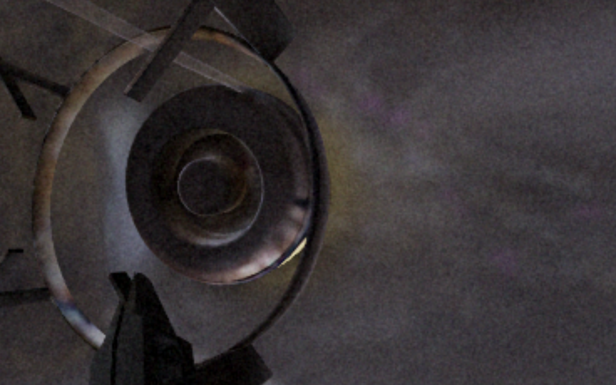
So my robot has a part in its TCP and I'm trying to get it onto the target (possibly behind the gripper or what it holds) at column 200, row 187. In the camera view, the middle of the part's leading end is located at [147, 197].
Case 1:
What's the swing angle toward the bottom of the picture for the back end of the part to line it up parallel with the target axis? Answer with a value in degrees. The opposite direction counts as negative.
+12
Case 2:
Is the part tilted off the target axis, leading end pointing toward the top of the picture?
no
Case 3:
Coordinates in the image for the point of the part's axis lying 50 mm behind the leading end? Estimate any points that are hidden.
[86, 187]
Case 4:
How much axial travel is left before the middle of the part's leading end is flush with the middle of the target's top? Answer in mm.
64.1 mm
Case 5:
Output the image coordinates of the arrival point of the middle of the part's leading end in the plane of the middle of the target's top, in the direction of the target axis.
[200, 186]
